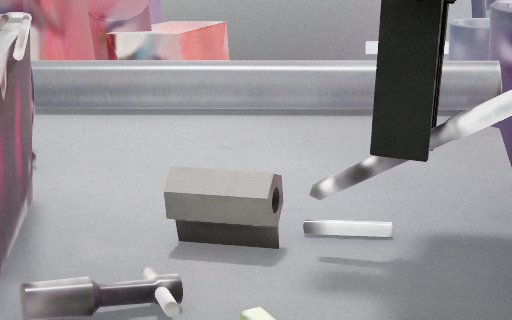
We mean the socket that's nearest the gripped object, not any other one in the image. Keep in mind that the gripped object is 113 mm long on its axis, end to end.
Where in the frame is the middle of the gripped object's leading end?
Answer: (309, 195)
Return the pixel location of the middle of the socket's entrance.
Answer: (275, 200)
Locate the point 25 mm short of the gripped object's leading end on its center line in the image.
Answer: (361, 171)
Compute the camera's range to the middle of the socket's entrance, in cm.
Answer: 62.9 cm
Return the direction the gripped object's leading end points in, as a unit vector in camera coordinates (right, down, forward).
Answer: [-0.86, 0.41, 0.31]
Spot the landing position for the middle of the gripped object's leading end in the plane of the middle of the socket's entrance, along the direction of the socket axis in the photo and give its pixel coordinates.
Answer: (277, 193)
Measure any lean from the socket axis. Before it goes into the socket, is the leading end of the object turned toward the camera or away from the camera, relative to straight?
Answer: away
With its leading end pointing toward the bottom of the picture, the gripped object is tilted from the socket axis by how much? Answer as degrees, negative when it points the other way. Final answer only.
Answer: +27
